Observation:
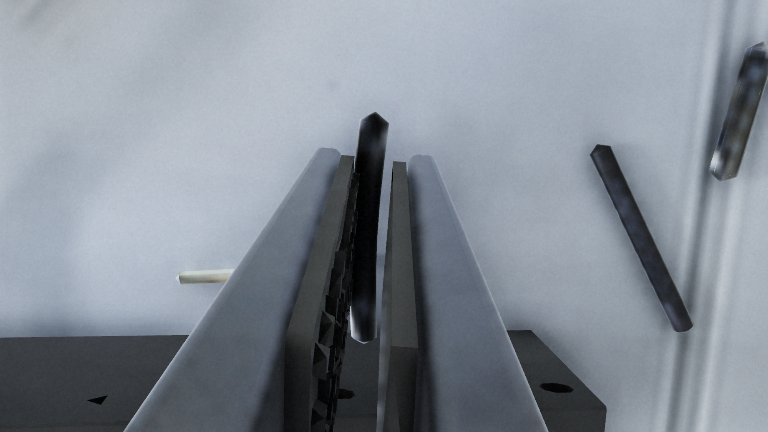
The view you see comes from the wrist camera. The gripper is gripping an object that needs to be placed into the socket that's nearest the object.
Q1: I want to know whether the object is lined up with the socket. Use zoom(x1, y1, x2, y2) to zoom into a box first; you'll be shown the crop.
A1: zoom(180, 102, 510, 432)
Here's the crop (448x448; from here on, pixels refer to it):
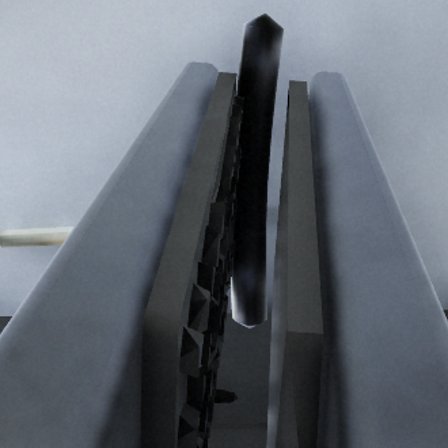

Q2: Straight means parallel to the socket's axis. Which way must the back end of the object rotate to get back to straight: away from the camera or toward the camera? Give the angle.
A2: Away from the camera, 10°

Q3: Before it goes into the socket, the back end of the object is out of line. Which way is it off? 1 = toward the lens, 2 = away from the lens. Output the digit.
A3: 1

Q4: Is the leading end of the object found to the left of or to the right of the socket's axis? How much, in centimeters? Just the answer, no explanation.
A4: 0.41 cm right

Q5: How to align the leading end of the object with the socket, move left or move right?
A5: Left

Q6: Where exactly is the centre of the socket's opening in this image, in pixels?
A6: (214, 395)

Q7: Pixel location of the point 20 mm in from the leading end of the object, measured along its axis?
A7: (255, 181)

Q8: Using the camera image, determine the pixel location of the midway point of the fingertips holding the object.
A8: (258, 173)

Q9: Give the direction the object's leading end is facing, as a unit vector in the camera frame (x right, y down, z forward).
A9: [-0.05, 0.94, 0.34]

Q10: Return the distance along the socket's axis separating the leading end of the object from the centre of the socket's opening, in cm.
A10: 0.92

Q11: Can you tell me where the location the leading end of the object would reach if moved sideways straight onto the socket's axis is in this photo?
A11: (216, 328)

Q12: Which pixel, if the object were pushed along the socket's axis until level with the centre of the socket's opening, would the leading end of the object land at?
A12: (246, 395)

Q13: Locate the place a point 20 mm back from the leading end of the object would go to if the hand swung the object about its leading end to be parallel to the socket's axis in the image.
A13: (252, 173)

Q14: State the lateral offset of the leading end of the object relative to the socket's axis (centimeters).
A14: 0.41

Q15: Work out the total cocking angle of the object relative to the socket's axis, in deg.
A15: 10
